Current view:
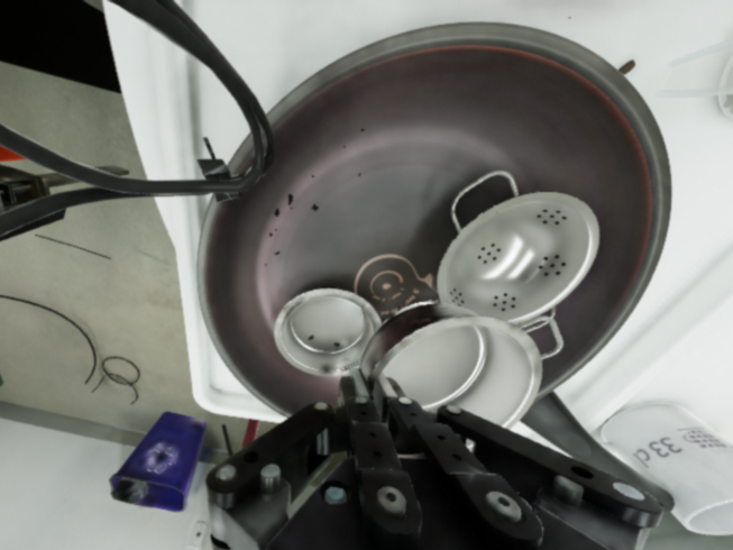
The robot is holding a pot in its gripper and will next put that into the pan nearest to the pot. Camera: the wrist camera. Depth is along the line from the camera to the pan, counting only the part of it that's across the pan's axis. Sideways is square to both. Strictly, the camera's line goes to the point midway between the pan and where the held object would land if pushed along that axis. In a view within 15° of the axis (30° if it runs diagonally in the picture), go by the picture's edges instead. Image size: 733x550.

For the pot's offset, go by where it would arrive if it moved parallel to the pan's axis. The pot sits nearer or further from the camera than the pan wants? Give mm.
Further, 17 mm.
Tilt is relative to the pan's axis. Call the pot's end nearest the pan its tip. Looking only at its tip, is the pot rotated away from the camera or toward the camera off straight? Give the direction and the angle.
Away from the camera, 4.6°
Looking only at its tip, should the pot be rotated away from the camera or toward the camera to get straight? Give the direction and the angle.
Toward the camera, 4.6°
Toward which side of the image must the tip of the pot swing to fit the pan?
Right
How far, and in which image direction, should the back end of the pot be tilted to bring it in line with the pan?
9.9° to the left
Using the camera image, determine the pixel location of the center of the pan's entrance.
(400, 319)
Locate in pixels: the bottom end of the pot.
(421, 362)
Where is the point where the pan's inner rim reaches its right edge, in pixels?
(658, 221)
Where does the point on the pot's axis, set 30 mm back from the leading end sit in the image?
(444, 390)
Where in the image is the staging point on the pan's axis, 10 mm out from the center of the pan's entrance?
(404, 327)
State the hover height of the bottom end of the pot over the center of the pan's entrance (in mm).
31 mm
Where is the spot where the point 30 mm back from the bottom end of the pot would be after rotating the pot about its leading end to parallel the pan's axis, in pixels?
(436, 396)
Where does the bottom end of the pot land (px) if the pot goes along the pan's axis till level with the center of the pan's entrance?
(410, 335)
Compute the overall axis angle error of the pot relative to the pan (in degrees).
10.9 degrees
